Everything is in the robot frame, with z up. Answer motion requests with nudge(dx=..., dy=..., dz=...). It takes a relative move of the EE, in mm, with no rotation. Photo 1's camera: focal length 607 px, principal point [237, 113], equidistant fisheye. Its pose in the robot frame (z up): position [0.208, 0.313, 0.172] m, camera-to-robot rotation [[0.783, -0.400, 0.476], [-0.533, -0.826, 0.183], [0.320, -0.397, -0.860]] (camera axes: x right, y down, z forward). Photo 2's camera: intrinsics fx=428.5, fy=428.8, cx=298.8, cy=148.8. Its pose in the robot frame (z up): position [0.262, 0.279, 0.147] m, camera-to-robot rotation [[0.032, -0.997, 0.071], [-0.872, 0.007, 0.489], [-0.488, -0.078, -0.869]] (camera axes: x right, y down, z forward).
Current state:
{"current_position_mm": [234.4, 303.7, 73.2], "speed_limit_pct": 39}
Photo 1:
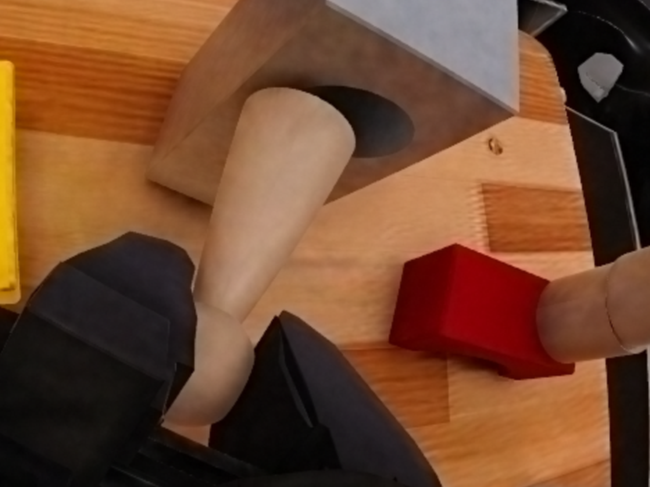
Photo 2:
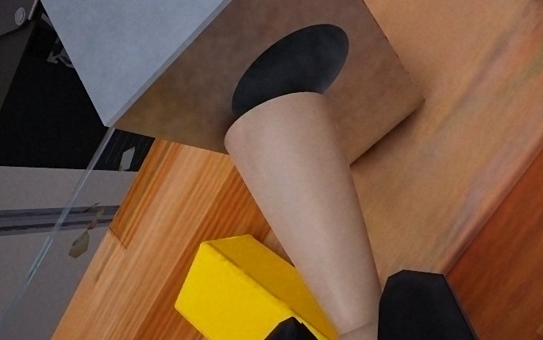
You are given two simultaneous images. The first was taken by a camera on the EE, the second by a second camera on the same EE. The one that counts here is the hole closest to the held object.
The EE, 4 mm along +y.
nudge(dx=0.0, dy=4.0, dz=0.0)
